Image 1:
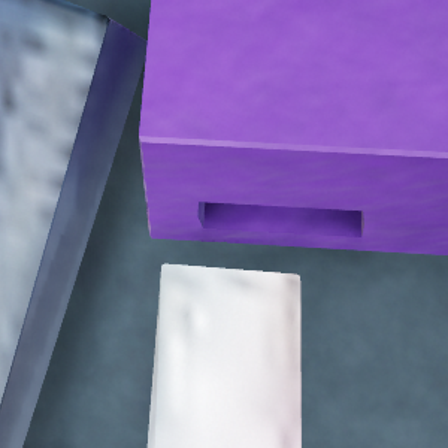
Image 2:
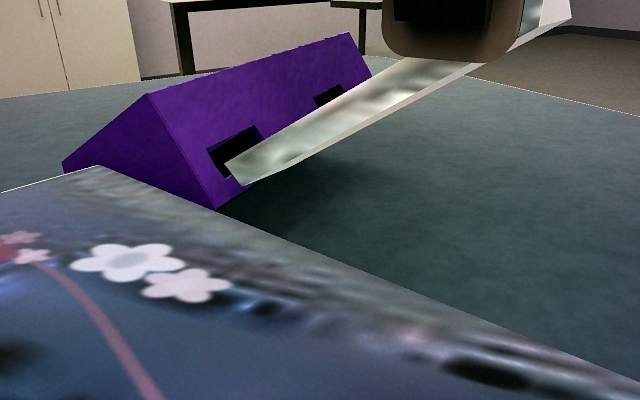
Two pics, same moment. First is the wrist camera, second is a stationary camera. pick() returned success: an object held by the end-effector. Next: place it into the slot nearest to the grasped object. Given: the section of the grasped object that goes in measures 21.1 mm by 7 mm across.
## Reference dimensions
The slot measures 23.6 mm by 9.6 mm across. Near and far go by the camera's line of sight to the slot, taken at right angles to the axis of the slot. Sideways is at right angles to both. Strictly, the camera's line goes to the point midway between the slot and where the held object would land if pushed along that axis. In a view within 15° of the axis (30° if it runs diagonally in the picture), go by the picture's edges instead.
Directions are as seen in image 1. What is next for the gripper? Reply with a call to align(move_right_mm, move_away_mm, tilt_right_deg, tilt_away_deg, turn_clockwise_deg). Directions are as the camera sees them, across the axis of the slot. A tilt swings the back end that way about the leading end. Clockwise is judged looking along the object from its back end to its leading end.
align(6.9, -5.6, -1, 1, -7)
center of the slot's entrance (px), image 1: (280,220)
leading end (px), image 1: (230,277)
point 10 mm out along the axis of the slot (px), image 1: (278,287)
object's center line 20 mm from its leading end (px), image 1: (224,416)
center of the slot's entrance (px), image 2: (240,150)
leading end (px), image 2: (254,167)
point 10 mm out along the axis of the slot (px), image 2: (265,136)
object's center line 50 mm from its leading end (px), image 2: (416,77)
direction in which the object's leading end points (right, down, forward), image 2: [-0.74, 0.34, 0.58]
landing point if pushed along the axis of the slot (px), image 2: (237,177)
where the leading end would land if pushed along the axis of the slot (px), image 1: (232,232)
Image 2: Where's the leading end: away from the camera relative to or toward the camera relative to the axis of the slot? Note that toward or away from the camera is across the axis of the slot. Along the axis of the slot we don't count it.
toward
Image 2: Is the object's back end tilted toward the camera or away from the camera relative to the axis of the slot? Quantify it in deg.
away, 1 degree
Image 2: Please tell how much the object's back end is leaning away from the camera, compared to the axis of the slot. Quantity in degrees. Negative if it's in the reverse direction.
1
